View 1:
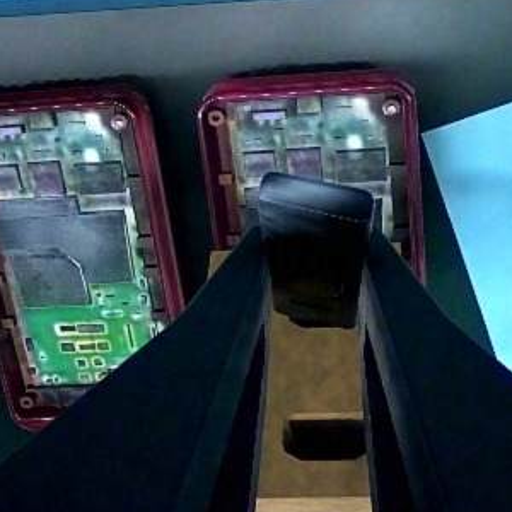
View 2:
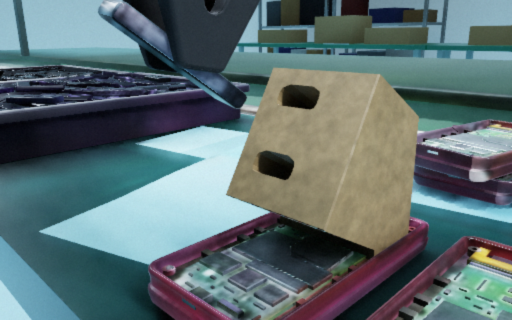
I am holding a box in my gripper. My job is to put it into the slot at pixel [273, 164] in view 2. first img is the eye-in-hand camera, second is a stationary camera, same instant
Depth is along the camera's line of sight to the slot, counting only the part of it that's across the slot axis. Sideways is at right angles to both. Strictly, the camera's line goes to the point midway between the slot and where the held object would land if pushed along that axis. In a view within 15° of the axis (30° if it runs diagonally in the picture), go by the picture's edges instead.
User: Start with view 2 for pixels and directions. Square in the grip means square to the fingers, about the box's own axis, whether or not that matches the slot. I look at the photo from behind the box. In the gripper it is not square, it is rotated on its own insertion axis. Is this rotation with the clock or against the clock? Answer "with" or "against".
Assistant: with
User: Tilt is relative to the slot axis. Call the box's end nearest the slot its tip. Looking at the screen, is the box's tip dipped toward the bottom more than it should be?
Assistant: Yes
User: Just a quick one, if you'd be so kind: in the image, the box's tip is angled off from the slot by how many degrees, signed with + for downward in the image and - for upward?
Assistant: +4.1°
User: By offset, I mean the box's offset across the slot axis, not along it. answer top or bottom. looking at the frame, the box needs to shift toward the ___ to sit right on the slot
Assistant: bottom
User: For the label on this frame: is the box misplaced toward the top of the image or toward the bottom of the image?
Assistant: Top
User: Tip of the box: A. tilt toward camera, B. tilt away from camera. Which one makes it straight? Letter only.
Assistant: B
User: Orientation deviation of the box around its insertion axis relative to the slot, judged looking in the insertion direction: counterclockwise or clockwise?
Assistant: clockwise
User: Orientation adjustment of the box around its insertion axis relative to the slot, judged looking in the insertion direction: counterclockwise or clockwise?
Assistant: counterclockwise
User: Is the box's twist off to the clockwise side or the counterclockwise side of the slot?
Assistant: clockwise
